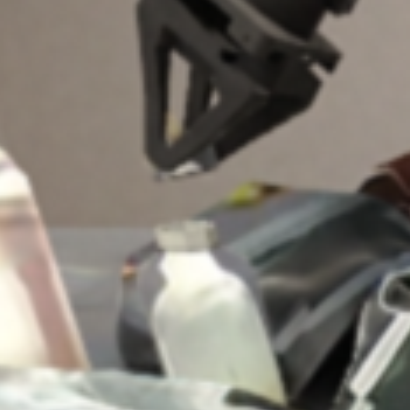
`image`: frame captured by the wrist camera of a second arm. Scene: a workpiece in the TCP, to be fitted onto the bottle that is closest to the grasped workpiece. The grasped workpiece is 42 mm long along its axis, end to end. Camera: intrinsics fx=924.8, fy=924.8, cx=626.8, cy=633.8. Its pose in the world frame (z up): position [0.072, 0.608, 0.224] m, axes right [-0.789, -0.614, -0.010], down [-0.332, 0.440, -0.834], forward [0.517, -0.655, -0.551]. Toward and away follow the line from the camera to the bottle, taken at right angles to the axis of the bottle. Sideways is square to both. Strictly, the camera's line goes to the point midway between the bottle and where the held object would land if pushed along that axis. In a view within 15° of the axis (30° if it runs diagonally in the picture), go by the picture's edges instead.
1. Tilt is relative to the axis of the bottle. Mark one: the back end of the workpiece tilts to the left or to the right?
left
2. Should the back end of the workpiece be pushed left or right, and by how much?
Right, 7°
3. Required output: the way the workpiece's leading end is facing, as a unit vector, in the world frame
[-0.20, -0.03, -0.98]
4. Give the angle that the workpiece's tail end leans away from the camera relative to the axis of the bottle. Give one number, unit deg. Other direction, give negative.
9
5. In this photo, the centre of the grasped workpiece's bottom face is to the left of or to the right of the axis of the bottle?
Right
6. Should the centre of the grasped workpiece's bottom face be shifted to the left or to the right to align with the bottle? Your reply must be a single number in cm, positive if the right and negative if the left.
-0.81
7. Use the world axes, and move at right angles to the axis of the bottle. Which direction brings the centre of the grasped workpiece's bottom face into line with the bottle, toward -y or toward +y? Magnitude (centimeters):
1.43 cm +y
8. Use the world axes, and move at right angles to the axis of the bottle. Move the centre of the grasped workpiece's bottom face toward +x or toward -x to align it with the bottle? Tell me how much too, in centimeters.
Can't tell exactly from this view: probably between 1.10 cm -x and 0.40 cm +x. I'd look again from closer, or from another side.
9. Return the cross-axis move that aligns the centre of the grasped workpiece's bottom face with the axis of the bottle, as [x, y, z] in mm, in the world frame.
[-9.2, 14.3, 0.0]
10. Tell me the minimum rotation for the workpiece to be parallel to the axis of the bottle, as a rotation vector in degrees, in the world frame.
[2, -11, 0]
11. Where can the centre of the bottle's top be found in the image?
(184, 226)
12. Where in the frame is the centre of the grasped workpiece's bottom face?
(186, 174)
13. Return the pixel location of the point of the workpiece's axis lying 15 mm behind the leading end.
(176, 145)
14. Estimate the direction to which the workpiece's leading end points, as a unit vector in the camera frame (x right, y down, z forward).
[0.19, 0.87, 0.46]
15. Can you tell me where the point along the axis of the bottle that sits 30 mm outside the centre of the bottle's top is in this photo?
(169, 168)
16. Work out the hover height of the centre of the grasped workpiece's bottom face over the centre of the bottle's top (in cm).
2.48
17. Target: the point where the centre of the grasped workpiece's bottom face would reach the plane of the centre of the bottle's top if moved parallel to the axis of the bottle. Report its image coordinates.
(198, 221)
